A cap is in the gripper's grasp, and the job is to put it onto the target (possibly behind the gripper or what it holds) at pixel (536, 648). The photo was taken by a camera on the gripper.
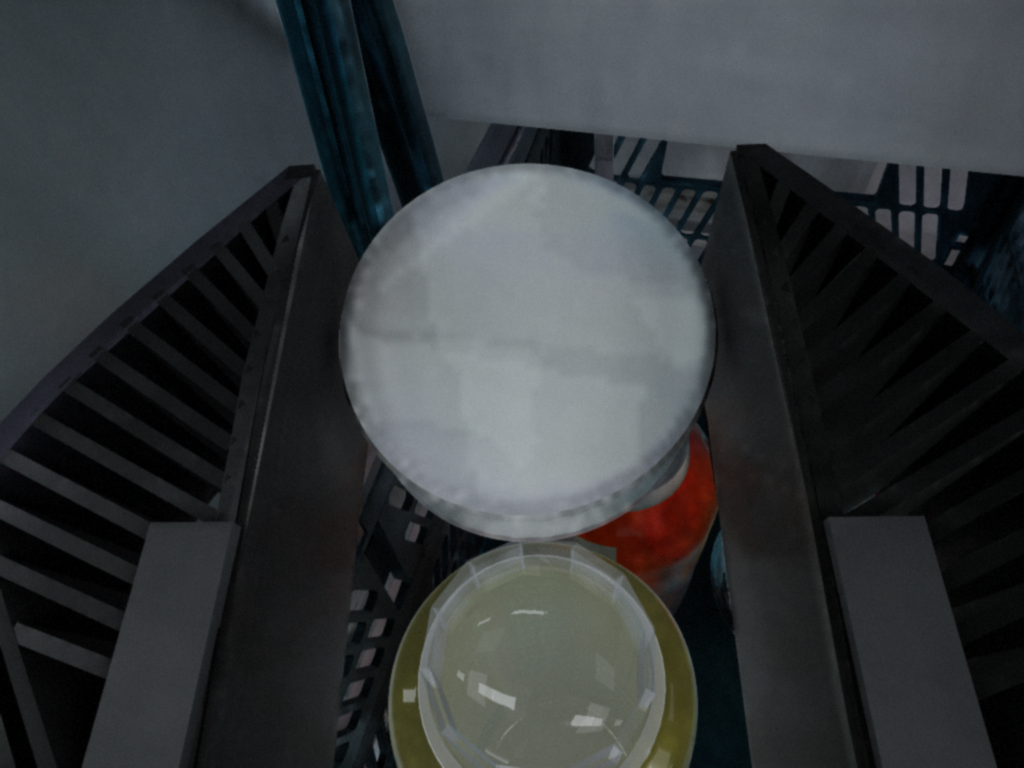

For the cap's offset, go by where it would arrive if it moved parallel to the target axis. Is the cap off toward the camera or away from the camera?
away from the camera
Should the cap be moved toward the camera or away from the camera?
toward the camera
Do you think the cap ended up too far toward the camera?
No
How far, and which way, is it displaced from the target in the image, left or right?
2.6 mm right
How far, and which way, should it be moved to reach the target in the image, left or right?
2.6 mm left
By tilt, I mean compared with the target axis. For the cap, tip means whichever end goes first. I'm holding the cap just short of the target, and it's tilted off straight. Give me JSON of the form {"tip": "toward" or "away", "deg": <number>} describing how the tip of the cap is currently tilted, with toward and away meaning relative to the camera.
{"tip": "away", "deg": 16}
